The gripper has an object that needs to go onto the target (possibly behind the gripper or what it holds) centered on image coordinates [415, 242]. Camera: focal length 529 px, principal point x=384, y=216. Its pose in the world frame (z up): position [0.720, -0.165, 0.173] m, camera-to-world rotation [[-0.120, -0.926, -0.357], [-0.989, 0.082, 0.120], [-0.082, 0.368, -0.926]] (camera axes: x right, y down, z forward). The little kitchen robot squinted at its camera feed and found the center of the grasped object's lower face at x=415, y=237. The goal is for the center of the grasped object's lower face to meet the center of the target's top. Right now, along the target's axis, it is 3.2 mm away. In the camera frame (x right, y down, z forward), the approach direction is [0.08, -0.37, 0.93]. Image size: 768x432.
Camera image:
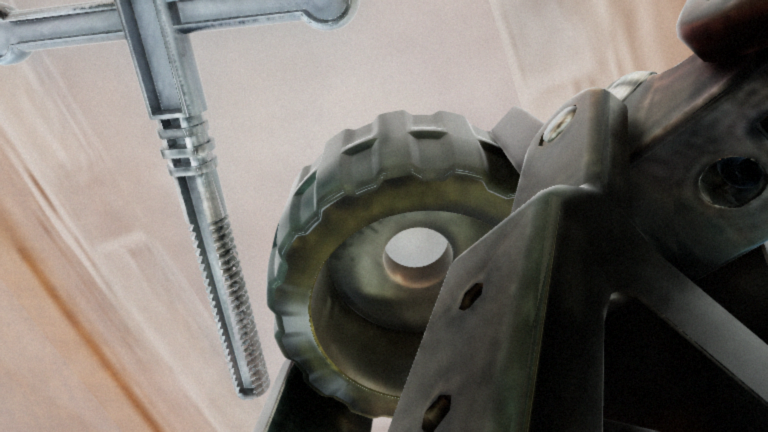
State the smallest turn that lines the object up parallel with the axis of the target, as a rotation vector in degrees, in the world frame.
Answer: [-4, 5, 0]
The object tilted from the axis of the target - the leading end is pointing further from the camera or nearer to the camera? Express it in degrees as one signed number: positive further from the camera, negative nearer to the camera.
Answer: -4
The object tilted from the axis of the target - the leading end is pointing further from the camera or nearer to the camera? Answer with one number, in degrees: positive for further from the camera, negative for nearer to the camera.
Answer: -4
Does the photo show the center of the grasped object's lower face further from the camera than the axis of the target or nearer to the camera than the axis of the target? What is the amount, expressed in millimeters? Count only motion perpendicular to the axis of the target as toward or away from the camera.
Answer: nearer, 2.8 mm
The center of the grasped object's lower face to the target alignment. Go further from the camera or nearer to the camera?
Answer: further
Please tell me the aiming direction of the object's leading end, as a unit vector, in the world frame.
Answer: [0.08, 0.08, -0.99]
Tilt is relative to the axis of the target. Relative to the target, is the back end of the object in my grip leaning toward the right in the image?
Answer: Yes
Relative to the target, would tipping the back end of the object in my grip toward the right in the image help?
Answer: No
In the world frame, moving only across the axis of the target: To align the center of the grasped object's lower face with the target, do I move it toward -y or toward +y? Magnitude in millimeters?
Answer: +y, 0.4 mm
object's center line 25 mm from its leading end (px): x=423, y=299
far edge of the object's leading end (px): x=407, y=341
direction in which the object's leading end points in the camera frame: [-0.01, -0.44, 0.90]
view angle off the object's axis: 28 degrees
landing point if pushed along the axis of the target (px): x=415, y=231
